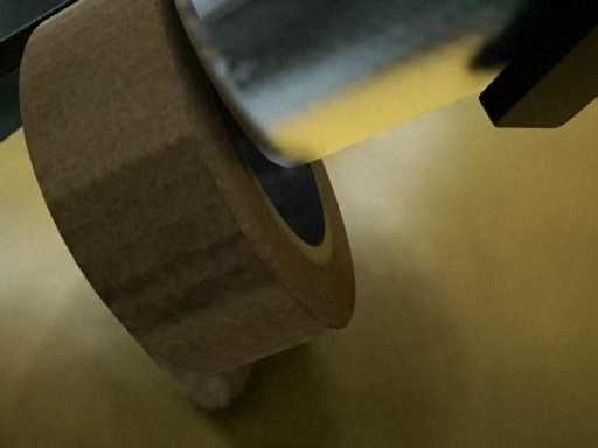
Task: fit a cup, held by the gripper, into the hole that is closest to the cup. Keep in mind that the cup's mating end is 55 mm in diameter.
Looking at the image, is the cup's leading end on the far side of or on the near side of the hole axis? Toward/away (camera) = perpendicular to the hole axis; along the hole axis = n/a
near side

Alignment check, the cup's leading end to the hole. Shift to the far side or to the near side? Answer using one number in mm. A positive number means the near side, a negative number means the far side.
-17.2

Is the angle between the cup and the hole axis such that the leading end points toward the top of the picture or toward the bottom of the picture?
down

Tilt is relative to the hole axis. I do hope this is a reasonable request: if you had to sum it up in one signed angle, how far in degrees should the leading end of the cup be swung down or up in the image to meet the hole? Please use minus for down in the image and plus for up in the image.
+2°

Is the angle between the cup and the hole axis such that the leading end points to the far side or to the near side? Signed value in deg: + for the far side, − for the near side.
-3

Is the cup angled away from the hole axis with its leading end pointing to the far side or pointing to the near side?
near side

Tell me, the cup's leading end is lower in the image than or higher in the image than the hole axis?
higher

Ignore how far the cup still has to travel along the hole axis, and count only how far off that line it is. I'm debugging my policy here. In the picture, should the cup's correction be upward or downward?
Downward
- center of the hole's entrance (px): (275, 140)
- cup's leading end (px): (228, 68)
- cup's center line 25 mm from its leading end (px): (331, 11)
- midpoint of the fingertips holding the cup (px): (424, 9)
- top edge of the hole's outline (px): (222, 32)
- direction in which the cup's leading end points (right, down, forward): [-0.88, 0.43, 0.21]
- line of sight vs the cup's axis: 79°
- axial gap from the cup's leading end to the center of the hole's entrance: 1.9 mm
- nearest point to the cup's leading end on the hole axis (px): (281, 137)
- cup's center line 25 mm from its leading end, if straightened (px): (333, 15)
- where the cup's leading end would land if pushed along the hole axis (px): (221, 72)
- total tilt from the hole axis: 4°
